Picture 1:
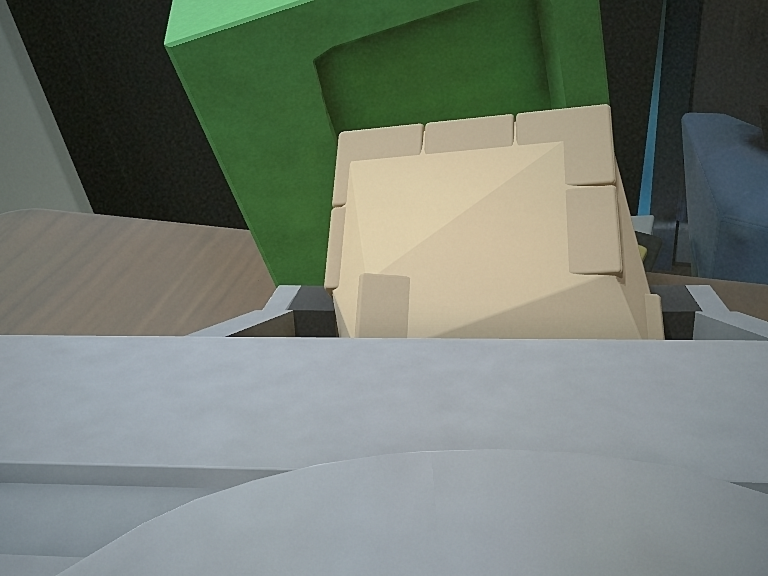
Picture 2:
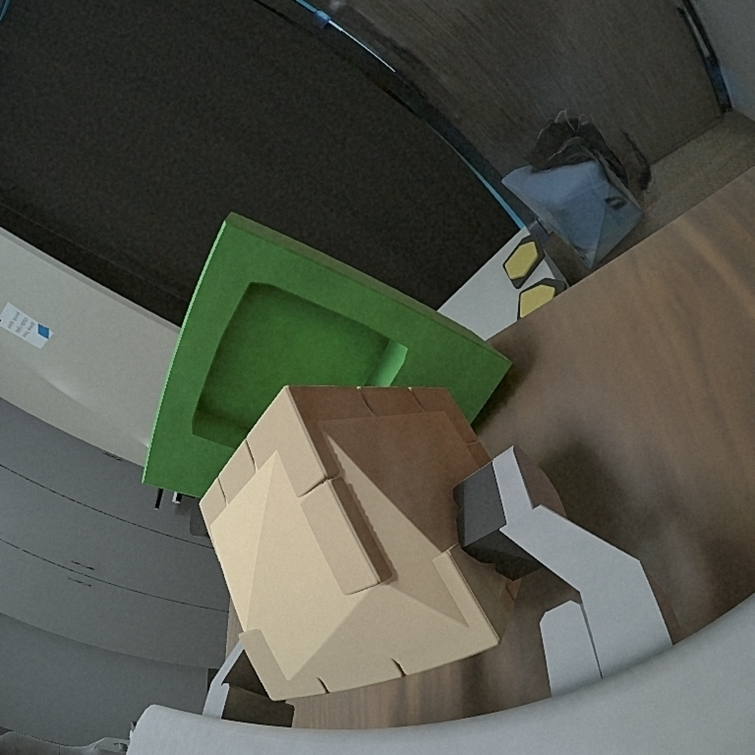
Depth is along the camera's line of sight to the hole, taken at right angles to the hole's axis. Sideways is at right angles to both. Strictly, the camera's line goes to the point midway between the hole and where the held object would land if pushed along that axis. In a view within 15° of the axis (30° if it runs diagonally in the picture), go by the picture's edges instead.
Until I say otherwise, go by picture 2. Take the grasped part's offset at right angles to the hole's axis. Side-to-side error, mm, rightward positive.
2 mm

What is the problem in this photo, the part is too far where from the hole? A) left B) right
B

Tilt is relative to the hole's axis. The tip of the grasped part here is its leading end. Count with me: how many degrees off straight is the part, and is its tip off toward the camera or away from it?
29.0 degrees, toward the camera.

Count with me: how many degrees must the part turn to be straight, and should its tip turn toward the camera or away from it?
29.0 degrees, away from the camera.

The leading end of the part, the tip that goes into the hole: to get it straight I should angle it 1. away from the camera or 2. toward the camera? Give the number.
1

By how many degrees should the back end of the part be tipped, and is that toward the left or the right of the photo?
7.8°, toward the left.
